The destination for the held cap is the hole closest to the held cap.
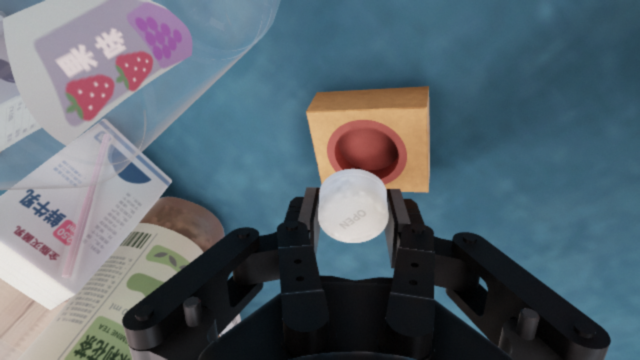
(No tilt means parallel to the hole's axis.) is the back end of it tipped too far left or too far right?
right
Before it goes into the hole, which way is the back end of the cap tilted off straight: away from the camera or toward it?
The back end is tilted 3° toward the camera.
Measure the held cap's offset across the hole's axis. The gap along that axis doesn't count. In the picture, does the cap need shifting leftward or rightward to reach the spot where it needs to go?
It needs shifting rightward.
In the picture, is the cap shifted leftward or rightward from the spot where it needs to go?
It's shifted leftward.
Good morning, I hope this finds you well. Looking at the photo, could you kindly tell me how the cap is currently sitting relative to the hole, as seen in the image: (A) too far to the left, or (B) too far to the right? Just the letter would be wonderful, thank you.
A
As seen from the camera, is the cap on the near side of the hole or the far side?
far
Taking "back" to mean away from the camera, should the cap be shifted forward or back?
forward
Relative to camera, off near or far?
Far
